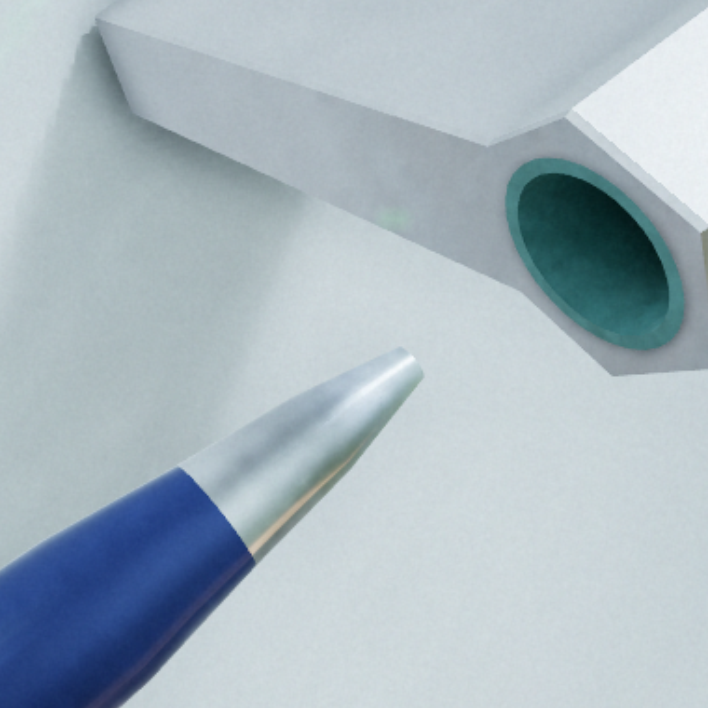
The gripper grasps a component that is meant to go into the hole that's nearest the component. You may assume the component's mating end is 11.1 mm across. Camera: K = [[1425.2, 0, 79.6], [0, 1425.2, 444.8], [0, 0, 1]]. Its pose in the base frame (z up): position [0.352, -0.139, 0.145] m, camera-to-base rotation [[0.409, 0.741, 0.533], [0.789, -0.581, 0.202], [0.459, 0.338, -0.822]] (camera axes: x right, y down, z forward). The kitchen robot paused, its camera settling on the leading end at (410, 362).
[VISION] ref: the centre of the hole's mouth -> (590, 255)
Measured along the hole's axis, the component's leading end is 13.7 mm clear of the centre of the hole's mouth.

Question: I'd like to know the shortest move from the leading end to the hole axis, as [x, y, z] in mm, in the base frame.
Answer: [1.1, 0.0, 1.0]
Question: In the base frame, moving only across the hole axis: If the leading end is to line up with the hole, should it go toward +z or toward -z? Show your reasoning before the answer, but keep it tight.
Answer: Move toward the bottom of the picture ≈ 1.5 mm, along [0.78, 0.00, 0.63]
Move away from the viewer ≈ -0.1 mm, along [0.63, 0.00, -0.78]
z: 1.5 × 0.63 + -0.1 × -0.78 = 1.0 mm
Answer: +z
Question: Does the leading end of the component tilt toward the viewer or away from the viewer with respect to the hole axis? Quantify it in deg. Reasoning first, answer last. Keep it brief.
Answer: If it were straight, the component would be seen about 66° from end-on
It's seen about 74° from end-on
Its rear end leans 74 - 66 = 8° away from the viewer, so its leading end points toward the viewer
Answer: toward, 8°
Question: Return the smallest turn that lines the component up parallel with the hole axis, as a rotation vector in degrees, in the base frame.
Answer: [-6, 0, -6]
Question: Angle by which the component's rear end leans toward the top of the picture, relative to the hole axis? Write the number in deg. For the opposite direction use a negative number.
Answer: -1
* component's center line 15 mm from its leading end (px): (215, 516)
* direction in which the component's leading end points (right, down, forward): [0.79, -0.61, 0.07]
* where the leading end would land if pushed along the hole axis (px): (573, 237)
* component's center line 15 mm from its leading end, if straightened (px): (218, 509)
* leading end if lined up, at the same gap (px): (427, 382)
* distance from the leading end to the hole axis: 1.5 mm
